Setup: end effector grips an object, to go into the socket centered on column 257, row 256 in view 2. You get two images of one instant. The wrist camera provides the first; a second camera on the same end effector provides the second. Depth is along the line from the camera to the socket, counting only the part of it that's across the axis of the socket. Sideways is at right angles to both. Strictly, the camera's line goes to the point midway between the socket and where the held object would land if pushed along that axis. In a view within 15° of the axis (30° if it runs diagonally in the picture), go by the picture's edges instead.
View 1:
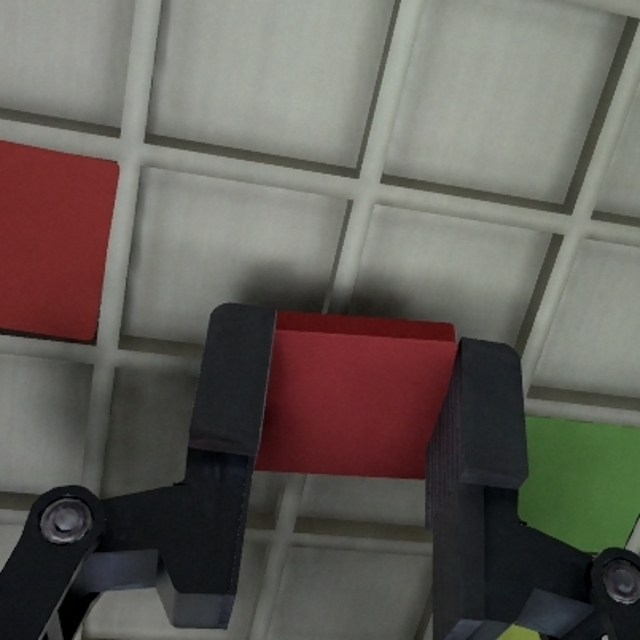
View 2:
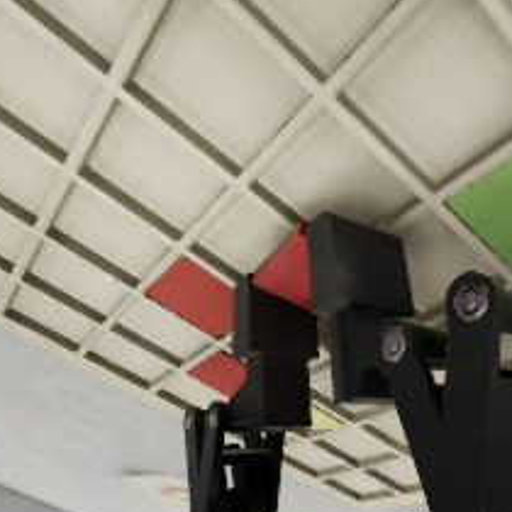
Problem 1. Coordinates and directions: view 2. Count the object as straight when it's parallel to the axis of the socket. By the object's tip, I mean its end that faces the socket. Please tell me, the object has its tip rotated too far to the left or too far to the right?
Too far to the left.
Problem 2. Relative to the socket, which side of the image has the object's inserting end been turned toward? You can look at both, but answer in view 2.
Left
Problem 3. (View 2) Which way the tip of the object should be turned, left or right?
It should be turned to the right.
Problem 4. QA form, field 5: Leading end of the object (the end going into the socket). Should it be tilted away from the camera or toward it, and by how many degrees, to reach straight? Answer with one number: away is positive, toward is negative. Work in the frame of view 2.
7.6°
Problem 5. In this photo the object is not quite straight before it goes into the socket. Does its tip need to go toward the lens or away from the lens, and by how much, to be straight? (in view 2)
Away from the lens, 7.6°
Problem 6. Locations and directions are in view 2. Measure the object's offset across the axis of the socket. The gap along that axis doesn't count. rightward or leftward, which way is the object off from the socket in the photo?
rightward
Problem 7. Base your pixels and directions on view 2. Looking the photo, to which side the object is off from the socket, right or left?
Right
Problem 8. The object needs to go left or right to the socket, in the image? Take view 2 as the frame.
Left
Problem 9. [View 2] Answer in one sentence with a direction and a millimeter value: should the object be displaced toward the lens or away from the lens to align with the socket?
It should be displaced 11.5 mm away from the lens.
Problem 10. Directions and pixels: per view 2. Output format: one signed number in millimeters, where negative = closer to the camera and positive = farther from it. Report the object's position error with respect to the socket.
-11.5
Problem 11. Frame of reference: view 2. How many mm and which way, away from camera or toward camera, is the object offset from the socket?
11.5 mm toward the camera.
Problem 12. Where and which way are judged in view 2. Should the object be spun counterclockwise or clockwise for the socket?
Clockwise
